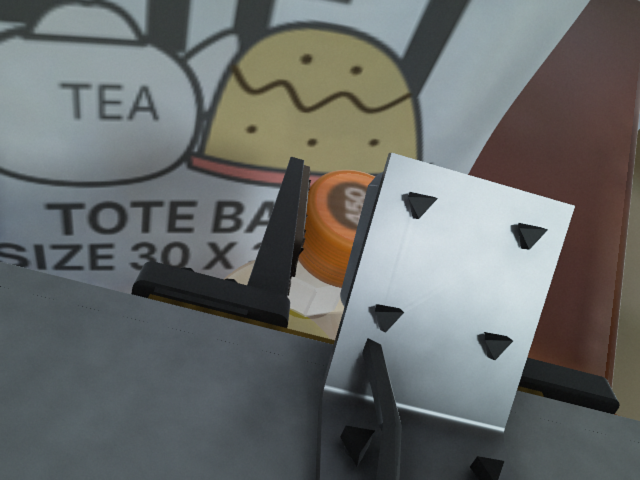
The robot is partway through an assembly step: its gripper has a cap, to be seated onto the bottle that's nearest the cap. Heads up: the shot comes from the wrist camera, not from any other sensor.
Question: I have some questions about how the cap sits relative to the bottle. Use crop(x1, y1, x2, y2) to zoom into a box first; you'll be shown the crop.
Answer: crop(230, 150, 460, 380)
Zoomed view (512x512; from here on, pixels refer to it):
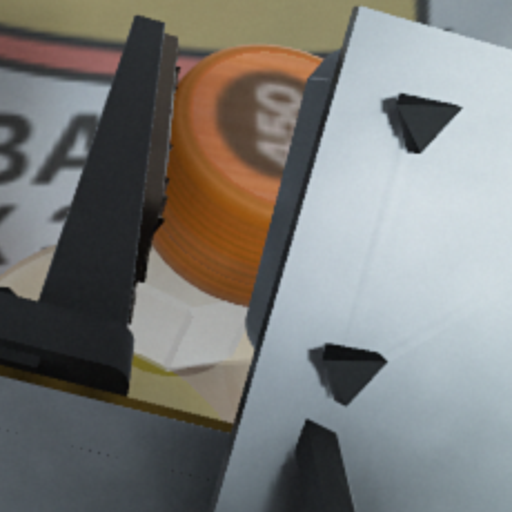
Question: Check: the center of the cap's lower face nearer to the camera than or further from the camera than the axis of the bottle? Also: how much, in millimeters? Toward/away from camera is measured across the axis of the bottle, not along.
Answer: Further, 2.7 mm
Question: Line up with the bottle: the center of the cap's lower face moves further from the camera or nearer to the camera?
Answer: Nearer
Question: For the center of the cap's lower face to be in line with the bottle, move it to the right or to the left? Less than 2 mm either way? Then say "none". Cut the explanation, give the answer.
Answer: Left
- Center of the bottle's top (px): (194, 236)
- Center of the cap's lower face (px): (248, 212)
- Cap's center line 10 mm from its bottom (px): (269, 168)
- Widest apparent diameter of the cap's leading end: 231 px
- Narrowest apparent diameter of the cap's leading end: 176 px
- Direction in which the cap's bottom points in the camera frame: [-0.25, 0.59, 0.77]
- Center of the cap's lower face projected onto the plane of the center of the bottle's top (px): (236, 238)
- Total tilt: 0°
